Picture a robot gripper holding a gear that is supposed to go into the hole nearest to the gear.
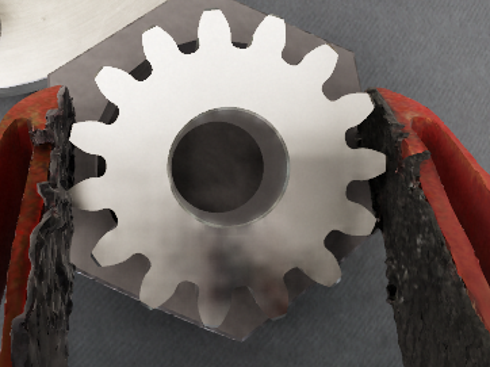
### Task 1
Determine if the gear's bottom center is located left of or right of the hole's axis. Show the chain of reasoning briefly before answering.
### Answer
Bottom at (217, 167), hole at (217, 152)
Gap along the axis ≈ 10.0 mm
Pushed straight in, it lands at (209, 177)
Its miss has a component of 8.5 px left
Scale that way ≈ 5.54 px/mm
Offset = 8.5 / 5.54 = 1.5 mm
So: left
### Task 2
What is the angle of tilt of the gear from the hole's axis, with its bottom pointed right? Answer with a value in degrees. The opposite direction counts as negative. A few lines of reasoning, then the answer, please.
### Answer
Bottom at (217, 167)
20 mm back along its center line: (226, 167)
If it were straight, that would be at (238, 140)
The difference has a component of 12.0 px left
At about 7.26 px/mm, that's 12.0 / 7.26 = 1.7 mm
Its top leans asin(1.7 / 20) = 5° that way, so its bottom points right
So: 5
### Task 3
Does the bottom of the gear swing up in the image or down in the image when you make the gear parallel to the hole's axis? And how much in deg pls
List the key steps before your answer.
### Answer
Bottom at (217, 167)
20 mm back along its center line: (226, 167)
If it were straight, that would be at (238, 140)
The difference has a component of 26.8 px down in the image
At about 7.12 px/mm, that's 26.8 / 7.12 = 3.8 mm
Its top leans asin(3.8 / 20) = 11° that way, so its bottom points up in the image
So: down, 11°
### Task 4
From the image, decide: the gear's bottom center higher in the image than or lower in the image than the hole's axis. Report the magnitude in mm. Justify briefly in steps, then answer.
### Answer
Bottom at (217, 167), hole at (217, 152)
Gap along the axis ≈ 10.0 mm
Pushed straight in, it lands at (209, 177)
Its miss has a component of 24.6 px down in the image
Scale that way ≈ 5.42 px/mm
Offset = 24.6 / 5.42 = 4.5 mm
So: lower, 4.5 mm
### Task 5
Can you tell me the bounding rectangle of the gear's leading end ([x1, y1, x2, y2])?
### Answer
[90, 41, 342, 291]
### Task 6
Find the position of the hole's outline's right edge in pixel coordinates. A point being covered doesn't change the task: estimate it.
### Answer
(336, 153)
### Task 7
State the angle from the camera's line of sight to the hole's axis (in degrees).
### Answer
14°
